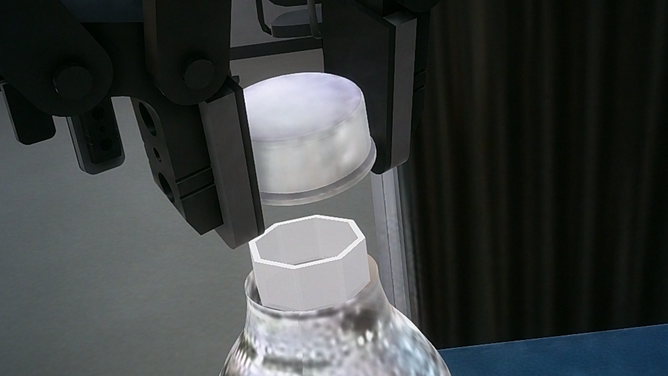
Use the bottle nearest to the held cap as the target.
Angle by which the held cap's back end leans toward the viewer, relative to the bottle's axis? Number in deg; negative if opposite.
+11
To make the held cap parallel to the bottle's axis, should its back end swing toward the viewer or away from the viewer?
Away
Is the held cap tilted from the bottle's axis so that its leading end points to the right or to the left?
Right
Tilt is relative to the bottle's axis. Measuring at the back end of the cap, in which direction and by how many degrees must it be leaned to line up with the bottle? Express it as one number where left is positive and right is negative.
-2°
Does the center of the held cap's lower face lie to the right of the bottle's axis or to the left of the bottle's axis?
Right
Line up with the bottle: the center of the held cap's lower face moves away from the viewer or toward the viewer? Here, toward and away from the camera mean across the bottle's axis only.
Toward
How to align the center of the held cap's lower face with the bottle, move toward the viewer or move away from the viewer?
Toward
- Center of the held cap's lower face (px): (301, 162)
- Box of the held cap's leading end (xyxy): [227, 125, 376, 206]
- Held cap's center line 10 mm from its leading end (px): (293, 120)
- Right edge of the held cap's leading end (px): (375, 148)
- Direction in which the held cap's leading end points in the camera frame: [0.15, 0.83, 0.54]
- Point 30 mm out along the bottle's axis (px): (285, 106)
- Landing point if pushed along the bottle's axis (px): (313, 237)
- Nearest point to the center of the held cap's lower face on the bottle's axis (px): (294, 164)
